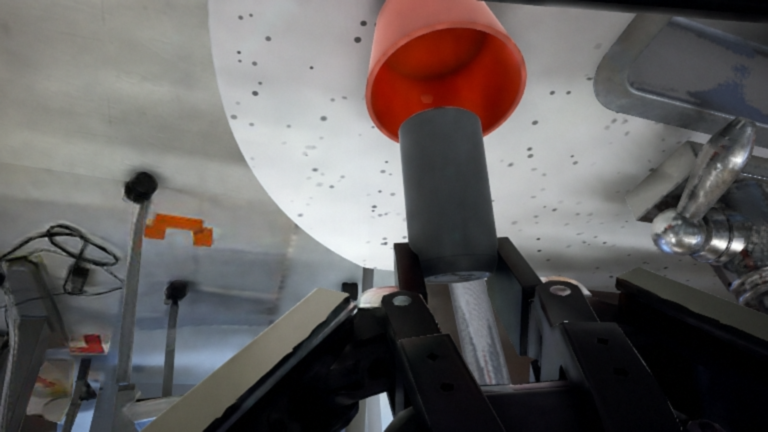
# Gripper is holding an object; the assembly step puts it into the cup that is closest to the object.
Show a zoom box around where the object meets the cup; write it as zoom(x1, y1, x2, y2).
zoom(250, 0, 660, 410)
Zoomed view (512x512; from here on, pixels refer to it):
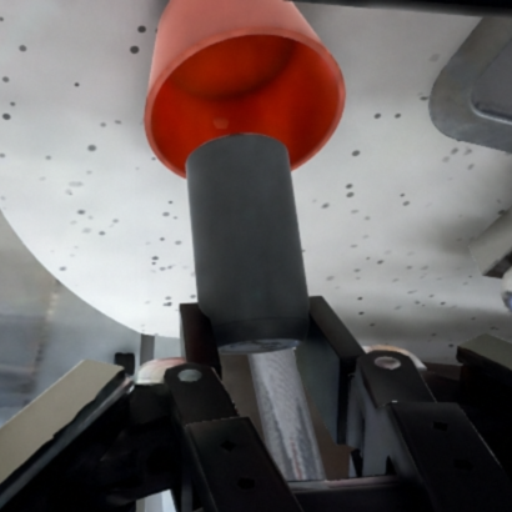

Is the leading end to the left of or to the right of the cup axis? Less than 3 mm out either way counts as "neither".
left

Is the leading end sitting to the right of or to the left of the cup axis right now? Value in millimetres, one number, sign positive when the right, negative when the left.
-4.5

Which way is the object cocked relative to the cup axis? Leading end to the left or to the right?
right

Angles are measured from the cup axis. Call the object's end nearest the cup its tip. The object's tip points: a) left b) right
b

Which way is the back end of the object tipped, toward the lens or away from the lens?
Away from the lens

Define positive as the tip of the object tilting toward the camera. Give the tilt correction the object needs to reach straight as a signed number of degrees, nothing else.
-19
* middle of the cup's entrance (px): (244, 118)
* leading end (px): (235, 153)
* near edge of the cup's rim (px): (228, 39)
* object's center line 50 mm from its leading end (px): (256, 334)
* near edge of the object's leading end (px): (228, 131)
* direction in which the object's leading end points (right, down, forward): [-0.07, -0.96, 0.28]
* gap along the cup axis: 13.6 mm
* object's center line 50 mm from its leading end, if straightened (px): (267, 307)
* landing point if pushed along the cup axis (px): (228, 120)
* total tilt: 20°
